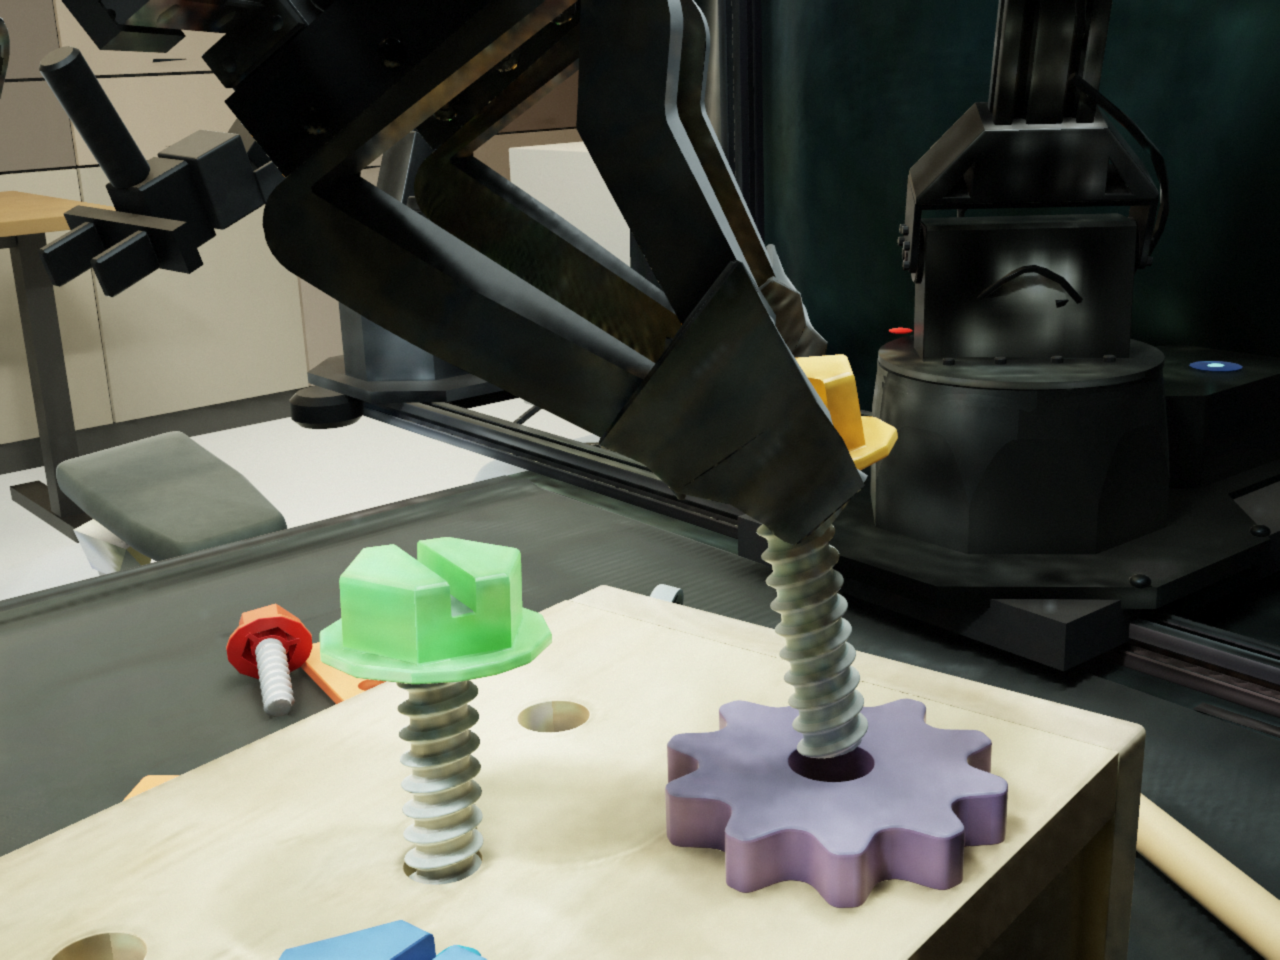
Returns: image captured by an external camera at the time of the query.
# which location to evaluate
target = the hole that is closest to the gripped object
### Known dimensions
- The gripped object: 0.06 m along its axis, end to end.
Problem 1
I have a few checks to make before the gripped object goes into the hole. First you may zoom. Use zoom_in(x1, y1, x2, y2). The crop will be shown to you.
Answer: zoom_in(600, 510, 970, 880)
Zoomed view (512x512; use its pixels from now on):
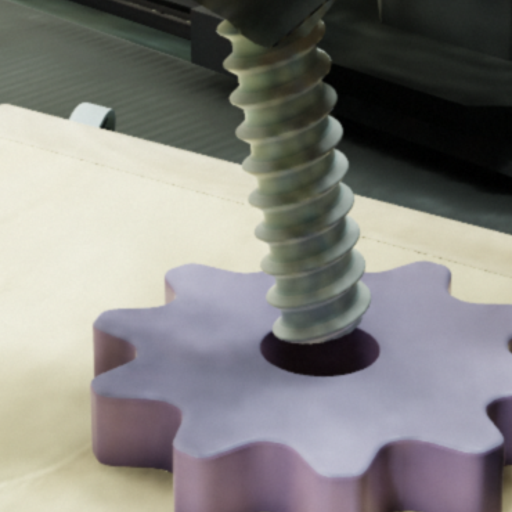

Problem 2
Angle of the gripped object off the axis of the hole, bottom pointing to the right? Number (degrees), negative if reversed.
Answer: 9

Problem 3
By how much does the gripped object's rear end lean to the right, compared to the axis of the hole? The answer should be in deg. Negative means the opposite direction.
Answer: -9

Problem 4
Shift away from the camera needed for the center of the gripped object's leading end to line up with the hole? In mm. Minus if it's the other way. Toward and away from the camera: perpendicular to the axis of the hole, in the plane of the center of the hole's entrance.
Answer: -0.3

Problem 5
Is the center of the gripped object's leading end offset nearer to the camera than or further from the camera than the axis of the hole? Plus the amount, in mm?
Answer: 0.3 mm further

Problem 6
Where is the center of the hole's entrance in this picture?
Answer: [319, 347]

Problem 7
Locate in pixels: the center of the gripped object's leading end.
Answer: [319, 327]

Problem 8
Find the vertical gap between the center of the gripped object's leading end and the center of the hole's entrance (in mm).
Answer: 2.3

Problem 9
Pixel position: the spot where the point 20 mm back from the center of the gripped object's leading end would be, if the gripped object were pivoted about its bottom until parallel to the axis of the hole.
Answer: [319, 162]

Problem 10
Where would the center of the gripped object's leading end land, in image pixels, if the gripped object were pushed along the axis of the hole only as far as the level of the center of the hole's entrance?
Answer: [319, 345]

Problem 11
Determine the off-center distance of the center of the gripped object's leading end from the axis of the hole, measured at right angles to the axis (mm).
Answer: 0.3

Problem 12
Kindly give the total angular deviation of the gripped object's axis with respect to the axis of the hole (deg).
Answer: 9
